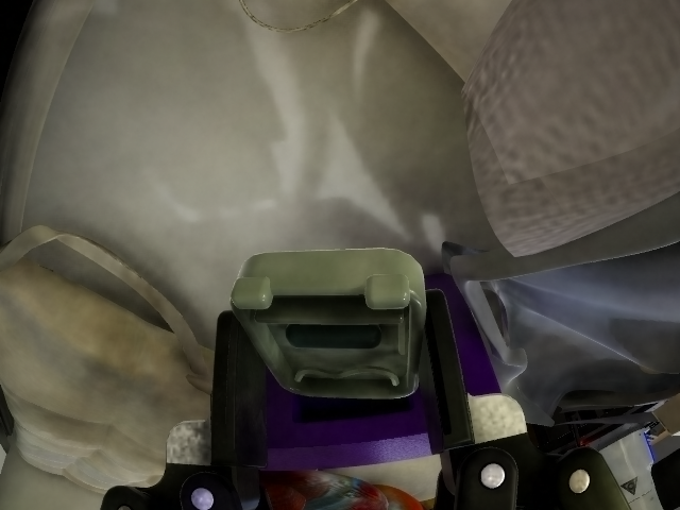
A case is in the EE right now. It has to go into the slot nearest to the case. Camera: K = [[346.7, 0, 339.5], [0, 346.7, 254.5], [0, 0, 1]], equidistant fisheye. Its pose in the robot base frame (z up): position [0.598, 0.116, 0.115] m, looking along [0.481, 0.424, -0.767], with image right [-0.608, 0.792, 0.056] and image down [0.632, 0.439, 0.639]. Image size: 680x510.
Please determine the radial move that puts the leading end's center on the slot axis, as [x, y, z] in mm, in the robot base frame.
[1.1, -1.1, -0.2]
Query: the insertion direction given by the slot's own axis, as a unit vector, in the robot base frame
[0.71, 0.71, 0.00]
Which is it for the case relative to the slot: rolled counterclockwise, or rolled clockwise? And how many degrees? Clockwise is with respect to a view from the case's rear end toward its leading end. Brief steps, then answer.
Across its leading end, its midline runs from (301, 382) to (404, 384)
Matched to the slot, that would run from (301, 389) to (403, 377)
So it's rolled about 9° clockwise
Final answer: clockwise, 9 degrees
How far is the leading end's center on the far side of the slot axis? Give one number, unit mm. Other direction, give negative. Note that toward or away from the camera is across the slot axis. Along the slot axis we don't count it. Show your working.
Leading end at (352, 384), slot at (351, 402)
Gap along the axis ≈ 14.3 mm
Pushed straight in, it lands at (356, 402)
Its miss has a component of 1.0 px closer to the camera
Scale that way ≈ 2.43 px/mm
Offset = 1.0 / 2.43 = 0.4 mm
Final answer: -0.4
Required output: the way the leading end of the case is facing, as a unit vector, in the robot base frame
[0.70, 0.71, -0.07]
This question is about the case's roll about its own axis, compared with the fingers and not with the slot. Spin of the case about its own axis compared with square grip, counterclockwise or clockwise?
clockwise
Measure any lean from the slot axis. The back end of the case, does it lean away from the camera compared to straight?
No
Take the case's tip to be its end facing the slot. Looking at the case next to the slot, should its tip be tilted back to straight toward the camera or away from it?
Its tip should be tilted back toward the camera.
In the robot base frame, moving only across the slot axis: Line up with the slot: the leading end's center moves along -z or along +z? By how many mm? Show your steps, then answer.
Move right ≈ -1.6 mm, along [-0.70, 0.70, -0.13]
Move farther from the camera ≈ 0.4 mm, along [0.09, -0.09, -0.99]
z: -1.6 × -0.13 + 0.4 × -0.99 = -0.2 mm
Final answer: -z, 0.2 mm
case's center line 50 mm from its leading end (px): (327, 286)
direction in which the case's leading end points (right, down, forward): [0.13, 0.71, 0.69]
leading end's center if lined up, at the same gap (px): (347, 384)
